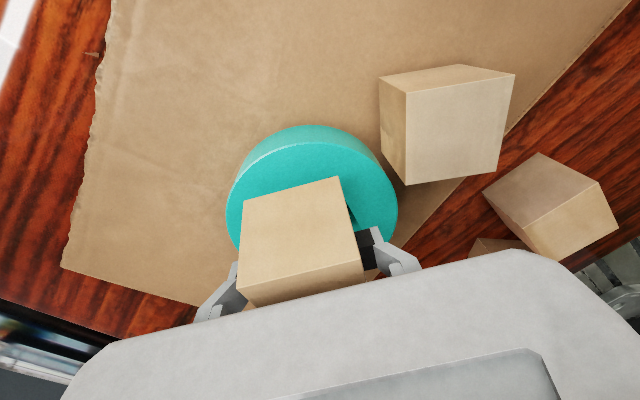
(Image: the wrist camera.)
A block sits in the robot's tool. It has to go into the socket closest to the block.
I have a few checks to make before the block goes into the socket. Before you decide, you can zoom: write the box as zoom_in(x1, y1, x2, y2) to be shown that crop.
zoom_in(170, 50, 420, 300)
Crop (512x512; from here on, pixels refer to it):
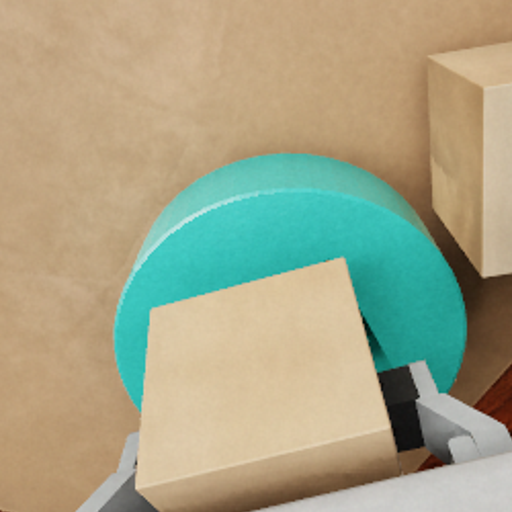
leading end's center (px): [272, 341]
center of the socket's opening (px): [293, 356]
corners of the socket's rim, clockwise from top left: [179, 333], [330, 258], [398, 377], [262, 437]
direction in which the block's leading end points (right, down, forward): [-0.13, -0.71, 0.69]
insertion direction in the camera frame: [-0.06, -0.52, 0.85]
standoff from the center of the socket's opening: 19 mm
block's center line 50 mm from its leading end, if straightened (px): [274, 452]
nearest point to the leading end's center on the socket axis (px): [295, 388]
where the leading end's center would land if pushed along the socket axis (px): [272, 311]
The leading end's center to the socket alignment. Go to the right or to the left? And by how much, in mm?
right, 7 mm
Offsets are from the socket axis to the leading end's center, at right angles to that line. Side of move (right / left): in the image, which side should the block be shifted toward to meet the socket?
Right
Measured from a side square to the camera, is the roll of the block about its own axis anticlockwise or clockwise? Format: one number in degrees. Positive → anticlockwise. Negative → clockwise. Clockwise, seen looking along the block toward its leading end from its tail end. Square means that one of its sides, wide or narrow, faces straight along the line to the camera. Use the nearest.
+11
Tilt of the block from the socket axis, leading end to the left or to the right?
left
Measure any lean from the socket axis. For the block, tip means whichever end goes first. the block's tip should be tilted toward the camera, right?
no
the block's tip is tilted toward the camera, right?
yes
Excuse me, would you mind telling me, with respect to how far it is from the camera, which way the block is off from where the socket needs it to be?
Too near the camera
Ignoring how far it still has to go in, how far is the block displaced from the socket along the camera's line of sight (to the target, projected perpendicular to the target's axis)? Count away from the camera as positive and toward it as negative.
-21 mm
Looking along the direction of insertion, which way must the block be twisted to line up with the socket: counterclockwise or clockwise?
counterclockwise
